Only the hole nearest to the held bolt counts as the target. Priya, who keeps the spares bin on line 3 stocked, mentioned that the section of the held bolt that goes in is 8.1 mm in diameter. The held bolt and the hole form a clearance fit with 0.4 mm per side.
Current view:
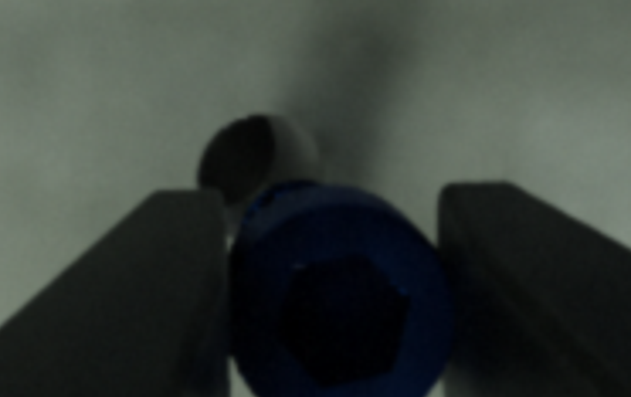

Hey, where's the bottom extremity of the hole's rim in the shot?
[262, 243]
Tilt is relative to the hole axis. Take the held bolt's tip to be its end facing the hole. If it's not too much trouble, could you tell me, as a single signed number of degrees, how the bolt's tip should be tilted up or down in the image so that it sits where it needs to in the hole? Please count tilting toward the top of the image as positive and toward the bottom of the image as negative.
+2.5°
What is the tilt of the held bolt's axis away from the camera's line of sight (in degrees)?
10.2 degrees
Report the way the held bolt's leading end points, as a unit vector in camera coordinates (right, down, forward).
[-0.05, 0.01, 1.00]
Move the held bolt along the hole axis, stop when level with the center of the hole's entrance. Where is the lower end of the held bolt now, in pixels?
[288, 230]
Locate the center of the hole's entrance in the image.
[262, 178]
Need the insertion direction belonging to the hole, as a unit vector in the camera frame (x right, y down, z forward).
[-0.22, -0.03, 0.97]
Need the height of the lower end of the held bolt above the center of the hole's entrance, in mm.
2.5 mm
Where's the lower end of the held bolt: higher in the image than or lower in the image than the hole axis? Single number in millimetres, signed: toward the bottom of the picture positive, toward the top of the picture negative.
3.7
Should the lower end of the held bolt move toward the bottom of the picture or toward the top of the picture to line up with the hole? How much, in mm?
up, 3.7 mm
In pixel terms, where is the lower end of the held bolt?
[297, 237]
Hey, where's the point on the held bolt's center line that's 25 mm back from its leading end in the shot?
[336, 307]
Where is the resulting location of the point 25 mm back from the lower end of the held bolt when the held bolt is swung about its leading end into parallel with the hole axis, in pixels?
[411, 324]
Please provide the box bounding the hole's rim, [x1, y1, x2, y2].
[199, 114, 323, 242]
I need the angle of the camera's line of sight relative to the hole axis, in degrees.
16.9 degrees
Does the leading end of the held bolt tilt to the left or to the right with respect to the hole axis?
right
